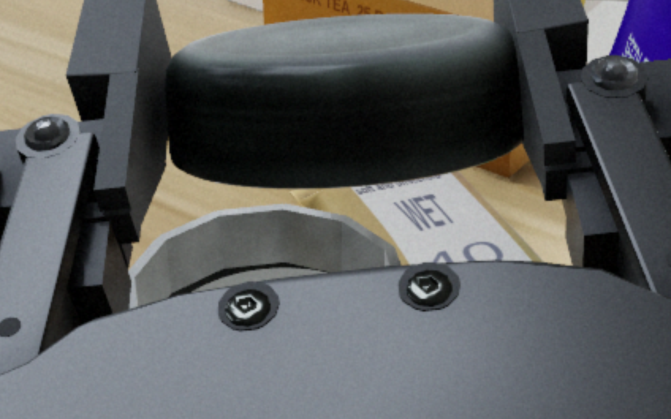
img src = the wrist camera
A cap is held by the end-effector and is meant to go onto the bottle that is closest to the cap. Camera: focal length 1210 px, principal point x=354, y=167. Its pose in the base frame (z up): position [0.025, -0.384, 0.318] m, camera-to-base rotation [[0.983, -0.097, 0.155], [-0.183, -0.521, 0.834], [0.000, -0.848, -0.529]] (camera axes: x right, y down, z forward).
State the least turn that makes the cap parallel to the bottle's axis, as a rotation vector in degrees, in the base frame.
[18, 1, 0]
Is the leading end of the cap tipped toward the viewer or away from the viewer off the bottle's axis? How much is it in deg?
18.2° toward
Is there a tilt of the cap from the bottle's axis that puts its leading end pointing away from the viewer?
No
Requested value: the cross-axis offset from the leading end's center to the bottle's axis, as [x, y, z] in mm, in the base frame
[-10.6, -0.2, 0.0]
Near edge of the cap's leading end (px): x=353, y=188
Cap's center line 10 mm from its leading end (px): x=342, y=58
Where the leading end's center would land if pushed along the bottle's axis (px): x=349, y=273
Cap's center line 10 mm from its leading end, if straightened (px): x=349, y=66
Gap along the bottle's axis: 18.9 mm
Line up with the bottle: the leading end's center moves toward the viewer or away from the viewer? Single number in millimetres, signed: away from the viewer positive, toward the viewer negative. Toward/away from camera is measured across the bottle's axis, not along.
-1.7
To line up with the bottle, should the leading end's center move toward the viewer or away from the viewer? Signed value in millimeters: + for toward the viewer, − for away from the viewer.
1.7
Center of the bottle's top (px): x=265, y=283
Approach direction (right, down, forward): [0.00, 0.85, 0.53]
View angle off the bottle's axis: 52.7°
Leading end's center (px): x=349, y=143
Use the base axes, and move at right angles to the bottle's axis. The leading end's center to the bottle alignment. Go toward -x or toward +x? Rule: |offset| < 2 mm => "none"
-x
